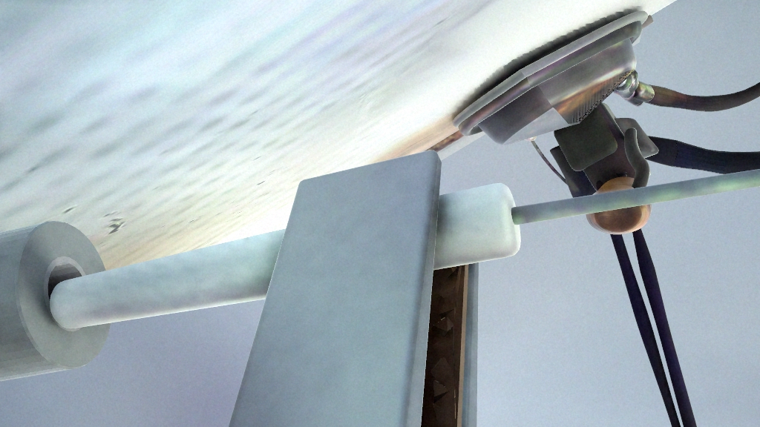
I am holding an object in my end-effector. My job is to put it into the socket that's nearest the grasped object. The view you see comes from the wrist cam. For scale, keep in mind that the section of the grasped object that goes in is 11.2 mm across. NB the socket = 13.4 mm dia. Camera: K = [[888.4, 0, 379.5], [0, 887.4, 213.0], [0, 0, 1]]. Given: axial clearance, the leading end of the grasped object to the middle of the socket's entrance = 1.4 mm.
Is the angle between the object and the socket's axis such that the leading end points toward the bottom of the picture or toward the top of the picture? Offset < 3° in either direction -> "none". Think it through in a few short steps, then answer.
Leading end at (63, 305)
50 mm back along its center line: (276, 265)
If it were straight, that would be at (282, 263)
The difference has a component of 0.9 px toward the bottom of the picture
At about 5.24 px/mm, that's 0.9 / 5.24 = 0.2 mm
Its rear end leans asin(0.2 / 50) = 0° that way
Answer: none
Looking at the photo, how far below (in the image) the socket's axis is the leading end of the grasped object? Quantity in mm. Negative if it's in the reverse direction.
2.2
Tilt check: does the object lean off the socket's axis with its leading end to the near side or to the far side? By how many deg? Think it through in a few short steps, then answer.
If it were straight, the object would be seen about 54° from end-on
It's seen about 51° from end-on
Its rear end leans 54 - 51 = 3° to the near side, so its leading end points to the far side
Answer: far side, 3°
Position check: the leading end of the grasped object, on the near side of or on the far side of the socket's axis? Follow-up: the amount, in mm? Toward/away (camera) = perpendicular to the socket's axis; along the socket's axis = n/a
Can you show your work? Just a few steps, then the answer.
Leading end at (63, 305), socket at (68, 293)
Gap along the axis ≈ 1.4 mm
Pushed straight in, it lands at (57, 306)
Its miss has a component of 13.4 px to the near side
Scale that way ≈ 2.98 px/mm
Offset = 13.4 / 2.98 = 4.5 mm
Answer: near side, 4.5 mm
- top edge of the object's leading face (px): (58, 281)
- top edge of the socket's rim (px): (62, 262)
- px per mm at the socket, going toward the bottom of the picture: 4.7
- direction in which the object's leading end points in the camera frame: [-0.93, 0.19, 0.33]
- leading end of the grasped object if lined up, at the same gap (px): (74, 292)
